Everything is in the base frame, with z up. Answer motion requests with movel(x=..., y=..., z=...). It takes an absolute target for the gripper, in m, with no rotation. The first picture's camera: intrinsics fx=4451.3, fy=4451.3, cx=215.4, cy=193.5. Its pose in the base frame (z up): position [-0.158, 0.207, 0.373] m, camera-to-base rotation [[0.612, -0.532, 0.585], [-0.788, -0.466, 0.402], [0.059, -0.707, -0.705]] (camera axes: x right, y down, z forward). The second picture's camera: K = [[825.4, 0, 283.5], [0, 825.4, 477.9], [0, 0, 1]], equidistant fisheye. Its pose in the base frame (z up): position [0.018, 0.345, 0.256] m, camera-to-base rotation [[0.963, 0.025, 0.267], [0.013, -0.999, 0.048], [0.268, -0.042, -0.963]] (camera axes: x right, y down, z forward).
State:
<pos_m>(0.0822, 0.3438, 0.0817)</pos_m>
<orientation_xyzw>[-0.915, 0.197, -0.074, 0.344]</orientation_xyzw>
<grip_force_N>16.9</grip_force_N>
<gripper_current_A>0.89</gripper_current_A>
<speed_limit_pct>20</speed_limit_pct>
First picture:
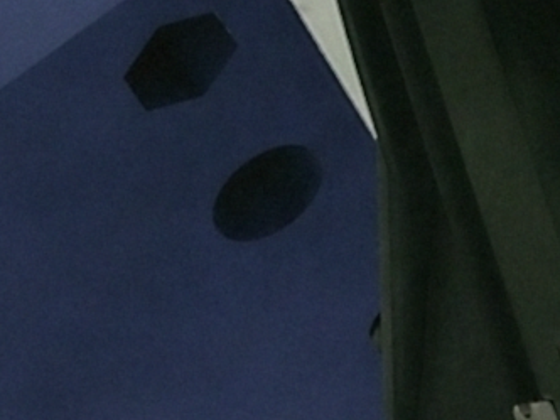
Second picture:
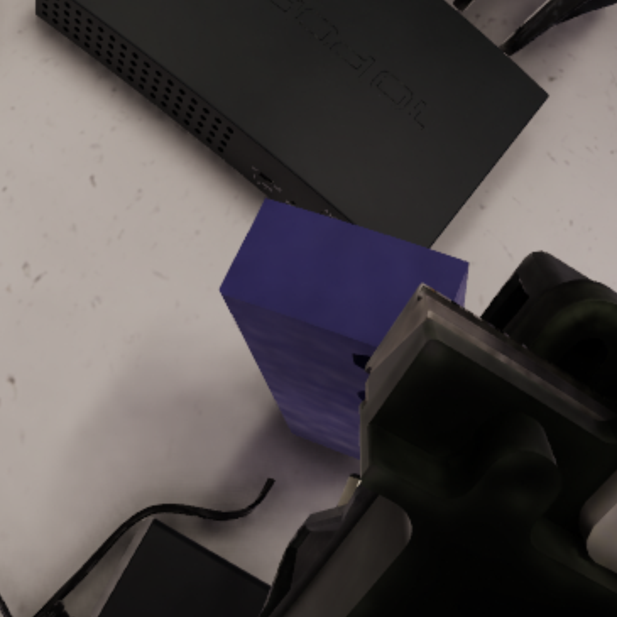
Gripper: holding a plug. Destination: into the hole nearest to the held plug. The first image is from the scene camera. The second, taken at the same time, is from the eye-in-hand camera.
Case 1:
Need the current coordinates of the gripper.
(0.0822, 0.3438, 0.0817)
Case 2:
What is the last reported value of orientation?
[-0.915, 0.197, -0.074, 0.344]
